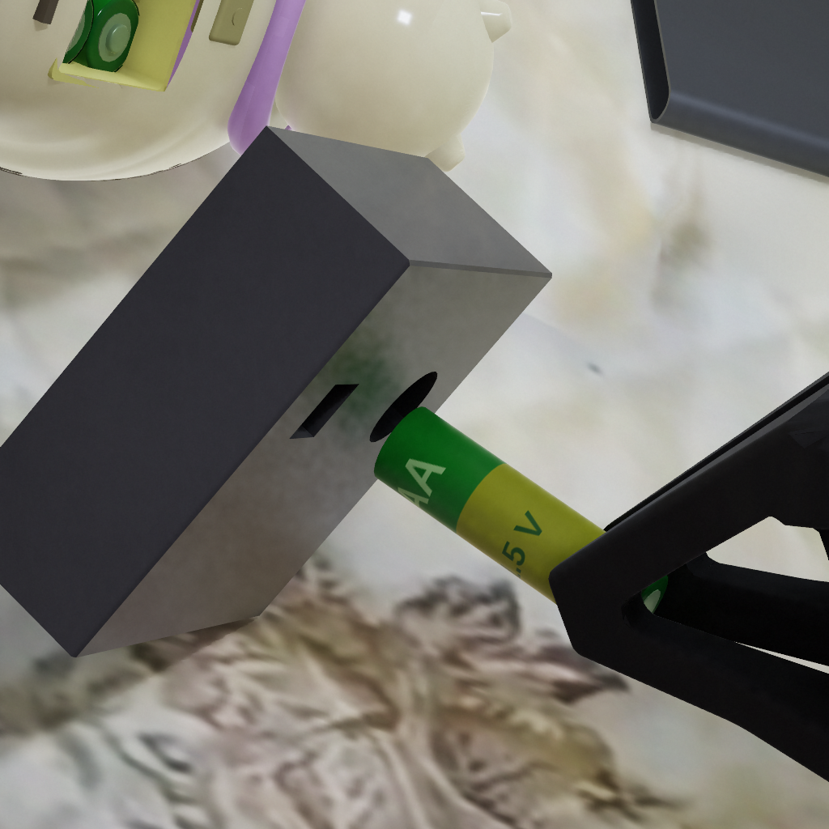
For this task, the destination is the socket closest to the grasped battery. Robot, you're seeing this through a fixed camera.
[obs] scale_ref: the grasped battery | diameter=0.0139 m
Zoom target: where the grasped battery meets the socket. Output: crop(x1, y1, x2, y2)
crop(280, 300, 650, 670)
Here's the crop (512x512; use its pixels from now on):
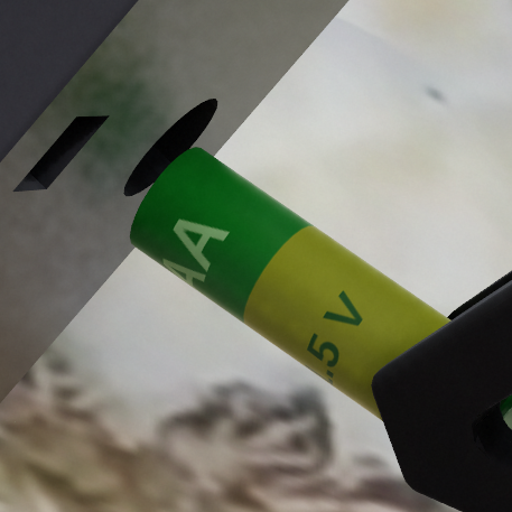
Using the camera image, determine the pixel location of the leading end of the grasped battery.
[158, 190]
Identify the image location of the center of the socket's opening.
[170, 147]
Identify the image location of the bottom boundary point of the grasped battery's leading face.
[123, 239]
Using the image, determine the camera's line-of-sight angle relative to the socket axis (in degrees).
77.4°
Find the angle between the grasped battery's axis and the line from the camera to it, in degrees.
71.2°
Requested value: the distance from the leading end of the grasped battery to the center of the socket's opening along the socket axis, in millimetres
3 mm
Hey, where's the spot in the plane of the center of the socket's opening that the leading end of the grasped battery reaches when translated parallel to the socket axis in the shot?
[140, 173]
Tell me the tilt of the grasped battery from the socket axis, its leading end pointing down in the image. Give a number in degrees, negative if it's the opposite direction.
8.5
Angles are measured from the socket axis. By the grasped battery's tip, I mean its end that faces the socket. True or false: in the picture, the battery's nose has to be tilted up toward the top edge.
True
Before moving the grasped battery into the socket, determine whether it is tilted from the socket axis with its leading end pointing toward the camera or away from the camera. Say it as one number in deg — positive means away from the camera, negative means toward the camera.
6.6
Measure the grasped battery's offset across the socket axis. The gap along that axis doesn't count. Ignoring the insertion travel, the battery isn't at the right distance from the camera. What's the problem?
It's too close to the camera.
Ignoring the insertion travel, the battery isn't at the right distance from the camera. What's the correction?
Move it farther from the camera.
